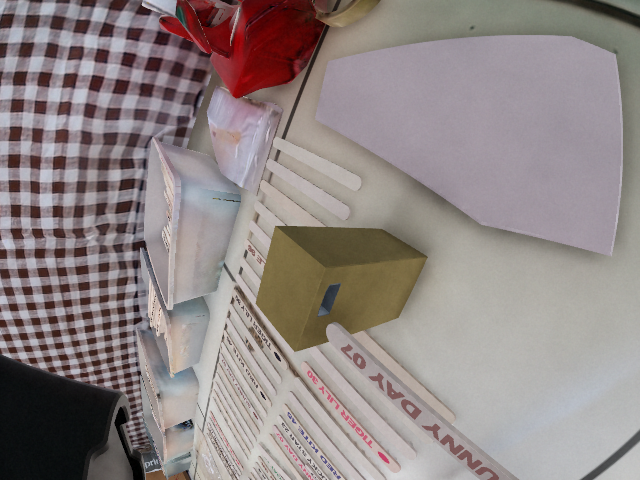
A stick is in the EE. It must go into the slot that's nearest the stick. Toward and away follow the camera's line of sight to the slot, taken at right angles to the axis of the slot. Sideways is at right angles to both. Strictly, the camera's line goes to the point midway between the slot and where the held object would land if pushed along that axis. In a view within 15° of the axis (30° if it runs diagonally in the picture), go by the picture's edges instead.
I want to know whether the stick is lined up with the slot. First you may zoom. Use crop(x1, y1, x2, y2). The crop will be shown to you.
crop(250, 260, 390, 400)
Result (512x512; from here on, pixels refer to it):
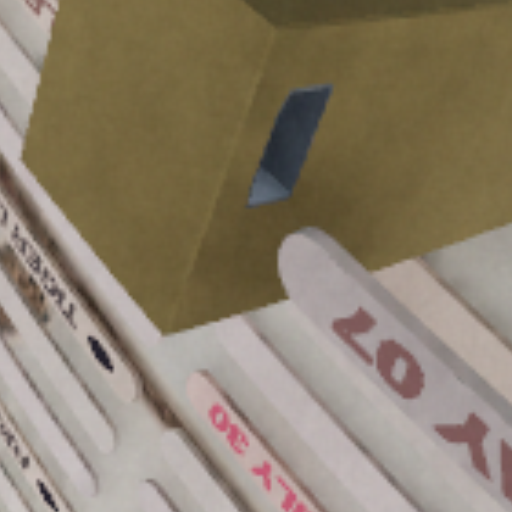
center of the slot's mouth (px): [288, 147]
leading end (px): [285, 245]
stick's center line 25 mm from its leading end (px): [460, 414]
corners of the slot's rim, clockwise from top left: [286, 94], [331, 87], [289, 195], [245, 205]
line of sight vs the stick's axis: 64°
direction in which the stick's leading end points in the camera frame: [-0.62, -0.48, 0.62]
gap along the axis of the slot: 7.2 mm
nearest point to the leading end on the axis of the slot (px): [332, 188]
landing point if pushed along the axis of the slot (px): [243, 203]

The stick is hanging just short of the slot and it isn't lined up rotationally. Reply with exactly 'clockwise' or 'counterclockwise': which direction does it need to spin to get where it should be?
clockwise

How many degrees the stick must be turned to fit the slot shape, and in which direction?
12° clockwise

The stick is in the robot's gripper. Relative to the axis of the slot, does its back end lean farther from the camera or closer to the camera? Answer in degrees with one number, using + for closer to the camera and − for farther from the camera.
-3

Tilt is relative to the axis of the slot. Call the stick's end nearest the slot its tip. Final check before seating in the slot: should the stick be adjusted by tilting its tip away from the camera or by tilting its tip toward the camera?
It should be adjusted by tilting its tip 3° away from the camera.

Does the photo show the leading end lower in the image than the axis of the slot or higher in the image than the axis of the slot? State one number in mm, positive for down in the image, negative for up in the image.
7.4

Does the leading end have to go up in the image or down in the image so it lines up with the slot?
up
